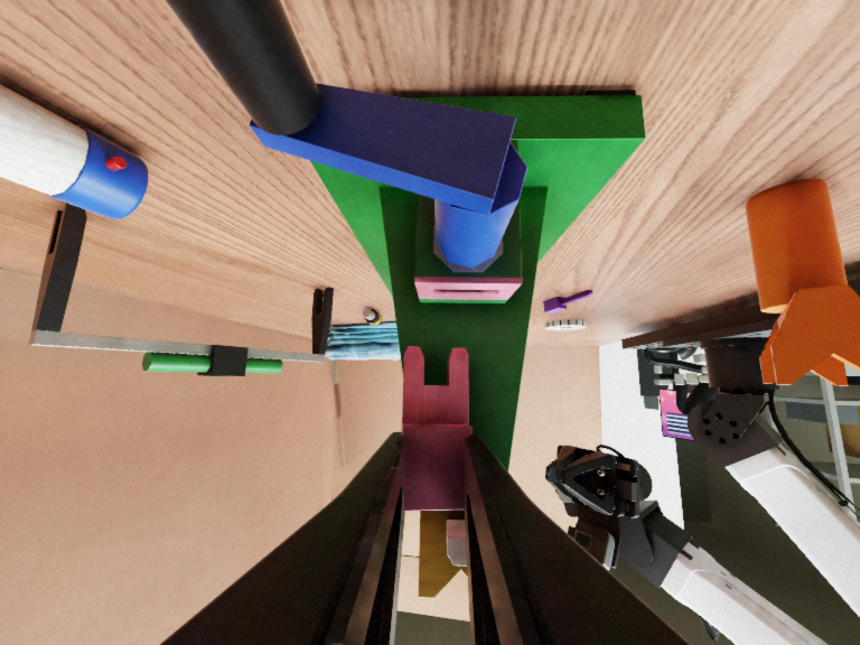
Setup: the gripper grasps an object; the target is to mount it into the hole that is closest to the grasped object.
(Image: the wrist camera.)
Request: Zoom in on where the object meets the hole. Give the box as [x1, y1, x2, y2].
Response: [310, 240, 620, 550]
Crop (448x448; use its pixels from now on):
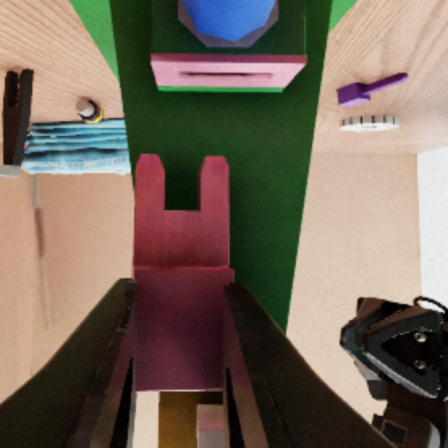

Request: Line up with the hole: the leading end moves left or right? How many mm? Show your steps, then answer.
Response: Leading end at x=182, y=155, hole at x=224, y=76
Gap along the axis ≈ 18.4 mm
Pushed straight in, it lands at x=183, y=74
Its miss has a component of 40.8 px left
Scale that way ≈ 4.43 px/mm
Offset = 40.8 / 4.43 = 9.2 mm
=> right, 9.2 mm

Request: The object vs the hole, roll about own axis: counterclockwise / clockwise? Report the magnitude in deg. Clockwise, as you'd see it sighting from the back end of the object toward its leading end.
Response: clockwise, 8°

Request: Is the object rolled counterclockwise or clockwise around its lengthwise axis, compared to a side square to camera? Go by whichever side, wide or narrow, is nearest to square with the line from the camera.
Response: clockwise

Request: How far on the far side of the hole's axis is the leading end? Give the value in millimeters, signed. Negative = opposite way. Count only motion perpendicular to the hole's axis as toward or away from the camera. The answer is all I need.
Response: -1.1

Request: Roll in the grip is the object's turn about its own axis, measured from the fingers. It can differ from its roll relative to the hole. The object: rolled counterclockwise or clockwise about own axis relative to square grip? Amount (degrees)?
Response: clockwise, 7°
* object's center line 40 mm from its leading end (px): x=179, y=351
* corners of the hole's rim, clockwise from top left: x=177, y=72, x=272, y=73, x=268, y=79, x=178, y=78
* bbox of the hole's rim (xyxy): [177, 72, 272, 79]
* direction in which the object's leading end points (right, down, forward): [0.02, -0.98, 0.17]
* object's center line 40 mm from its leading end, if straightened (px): x=178, y=350
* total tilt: 0°
